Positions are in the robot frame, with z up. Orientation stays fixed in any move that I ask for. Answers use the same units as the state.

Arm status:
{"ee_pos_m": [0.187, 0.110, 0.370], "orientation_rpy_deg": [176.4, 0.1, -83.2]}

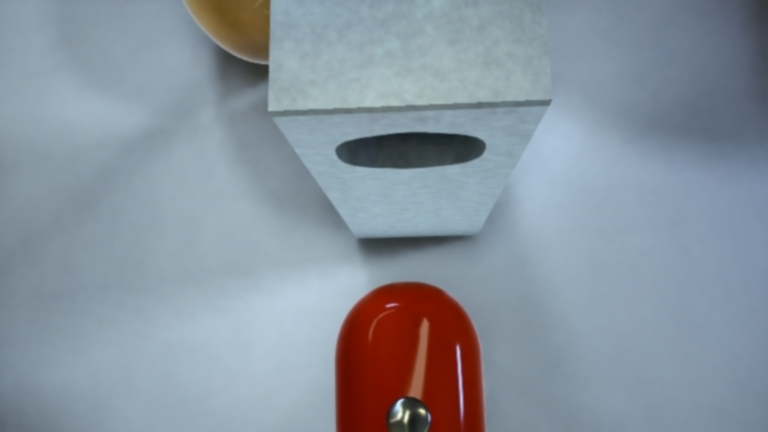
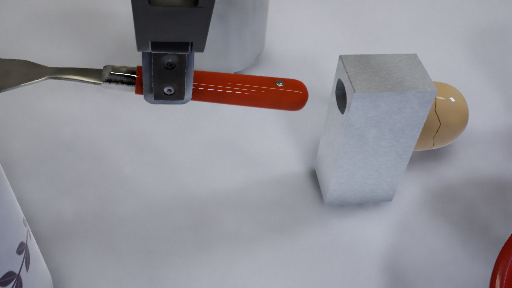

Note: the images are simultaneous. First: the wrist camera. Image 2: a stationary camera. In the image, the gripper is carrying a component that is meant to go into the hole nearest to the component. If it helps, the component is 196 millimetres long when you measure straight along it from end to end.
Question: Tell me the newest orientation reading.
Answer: [176.4, 0.1, -83.2]
